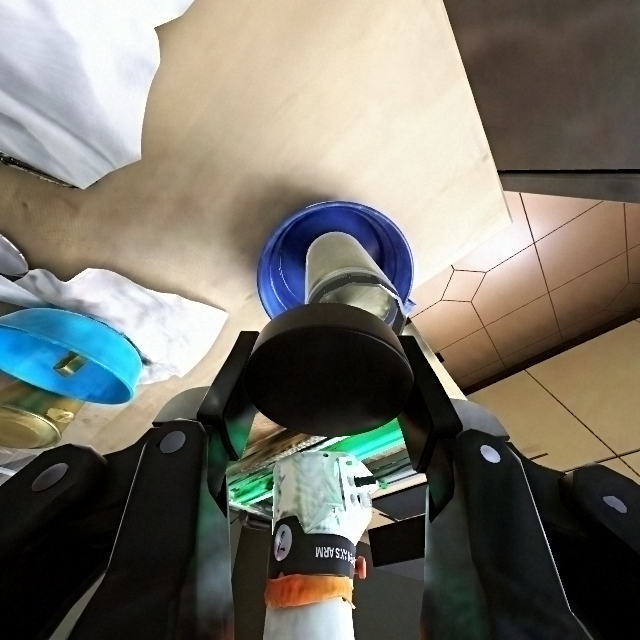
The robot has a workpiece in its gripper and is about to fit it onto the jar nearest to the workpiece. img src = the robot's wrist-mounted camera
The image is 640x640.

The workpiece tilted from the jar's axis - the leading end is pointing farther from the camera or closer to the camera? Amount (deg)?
1° farther
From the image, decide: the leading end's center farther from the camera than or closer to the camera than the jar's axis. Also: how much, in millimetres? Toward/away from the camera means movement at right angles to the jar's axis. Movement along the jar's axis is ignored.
5.9 mm closer
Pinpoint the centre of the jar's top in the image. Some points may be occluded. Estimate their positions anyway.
(356, 327)
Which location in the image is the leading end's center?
(327, 364)
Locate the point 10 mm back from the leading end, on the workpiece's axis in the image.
(327, 386)
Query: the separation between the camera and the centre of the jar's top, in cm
10.5 cm
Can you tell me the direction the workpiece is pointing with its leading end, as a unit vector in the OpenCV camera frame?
[0.02, -0.55, 0.84]
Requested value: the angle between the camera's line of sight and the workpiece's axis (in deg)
44
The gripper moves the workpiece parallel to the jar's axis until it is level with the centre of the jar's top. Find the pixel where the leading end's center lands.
(324, 322)
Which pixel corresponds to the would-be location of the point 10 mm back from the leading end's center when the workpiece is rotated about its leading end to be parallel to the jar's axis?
(329, 386)
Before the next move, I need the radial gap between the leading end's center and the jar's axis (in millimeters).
15.3
